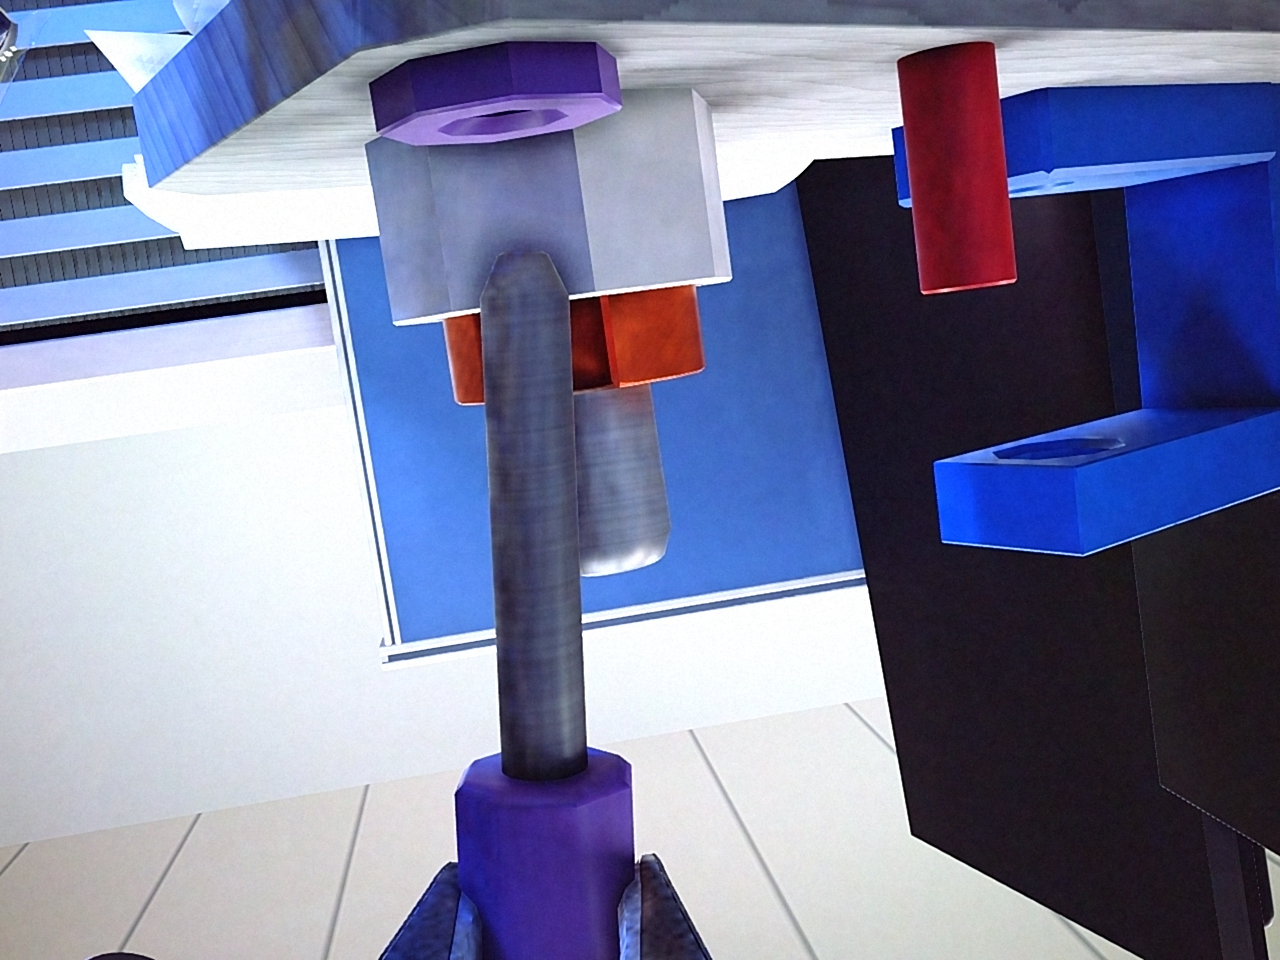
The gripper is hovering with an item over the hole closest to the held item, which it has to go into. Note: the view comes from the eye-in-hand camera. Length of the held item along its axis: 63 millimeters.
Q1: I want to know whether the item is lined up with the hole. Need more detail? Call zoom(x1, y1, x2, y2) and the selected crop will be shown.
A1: zoom(180, 70, 780, 670)
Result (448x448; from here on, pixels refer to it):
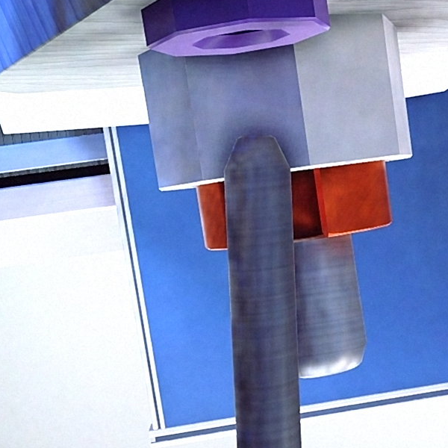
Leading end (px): [255, 136]
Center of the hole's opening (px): [240, 39]
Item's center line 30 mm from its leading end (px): [268, 418]
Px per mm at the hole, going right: 9.5
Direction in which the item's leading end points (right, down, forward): [-0.04, -1.00, -0.09]
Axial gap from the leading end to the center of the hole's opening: 10.2 mm
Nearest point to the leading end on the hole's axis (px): [254, 137]
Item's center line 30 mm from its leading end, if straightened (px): [296, 413]
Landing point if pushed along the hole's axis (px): [241, 36]

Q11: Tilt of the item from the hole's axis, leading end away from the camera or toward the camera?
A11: Away

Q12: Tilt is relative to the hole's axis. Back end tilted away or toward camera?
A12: toward

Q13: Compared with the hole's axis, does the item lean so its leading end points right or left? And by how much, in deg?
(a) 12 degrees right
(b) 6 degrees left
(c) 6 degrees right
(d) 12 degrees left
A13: c

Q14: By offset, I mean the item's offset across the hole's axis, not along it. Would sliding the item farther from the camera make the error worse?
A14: No
